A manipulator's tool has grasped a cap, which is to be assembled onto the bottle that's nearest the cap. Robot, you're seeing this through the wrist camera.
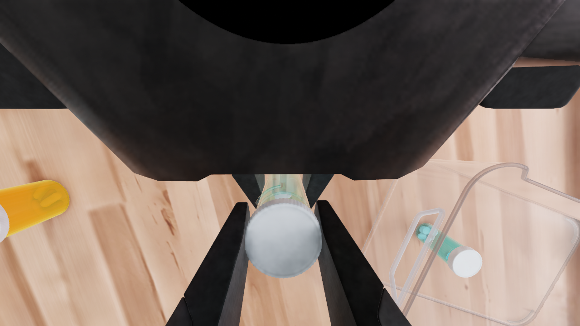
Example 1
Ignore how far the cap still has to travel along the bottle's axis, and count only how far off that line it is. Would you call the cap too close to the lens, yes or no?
No
